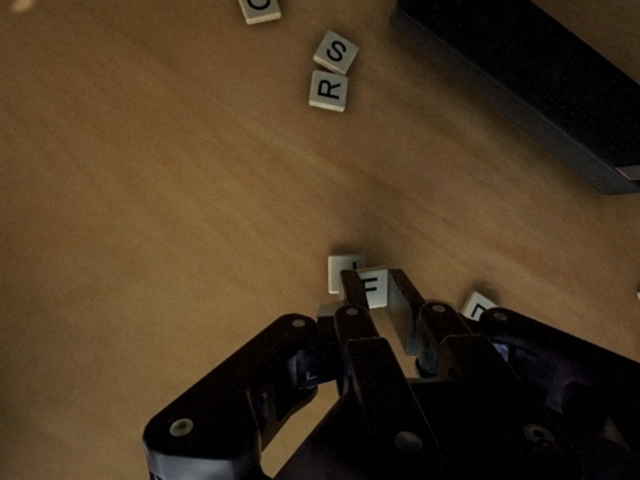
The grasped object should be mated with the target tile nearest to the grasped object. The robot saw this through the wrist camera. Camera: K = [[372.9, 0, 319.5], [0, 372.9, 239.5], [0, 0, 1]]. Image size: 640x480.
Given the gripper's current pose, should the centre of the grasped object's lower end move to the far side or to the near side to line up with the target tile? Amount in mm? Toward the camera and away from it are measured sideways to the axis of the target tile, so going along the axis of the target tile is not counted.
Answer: near side, 7.2 mm
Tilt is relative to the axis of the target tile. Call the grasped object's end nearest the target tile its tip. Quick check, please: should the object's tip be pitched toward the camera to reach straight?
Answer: Yes
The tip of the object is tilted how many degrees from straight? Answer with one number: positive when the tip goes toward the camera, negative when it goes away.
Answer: -9°
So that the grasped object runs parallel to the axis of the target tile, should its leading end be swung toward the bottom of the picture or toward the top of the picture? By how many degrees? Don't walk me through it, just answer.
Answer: down, 20°
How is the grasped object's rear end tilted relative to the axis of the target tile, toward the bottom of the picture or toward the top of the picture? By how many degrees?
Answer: down, 20°
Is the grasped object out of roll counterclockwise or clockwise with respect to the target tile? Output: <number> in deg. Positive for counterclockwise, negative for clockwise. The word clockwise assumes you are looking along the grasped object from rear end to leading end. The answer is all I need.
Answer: +9
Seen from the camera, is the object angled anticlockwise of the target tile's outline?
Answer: Yes
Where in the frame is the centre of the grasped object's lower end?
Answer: [368, 286]
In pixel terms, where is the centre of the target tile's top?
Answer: [348, 273]
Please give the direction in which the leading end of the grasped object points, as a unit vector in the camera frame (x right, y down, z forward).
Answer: [-0.06, -0.23, 0.97]
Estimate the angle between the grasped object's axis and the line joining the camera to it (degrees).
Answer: 23°
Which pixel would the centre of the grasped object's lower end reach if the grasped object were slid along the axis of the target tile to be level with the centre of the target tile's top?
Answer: [364, 286]
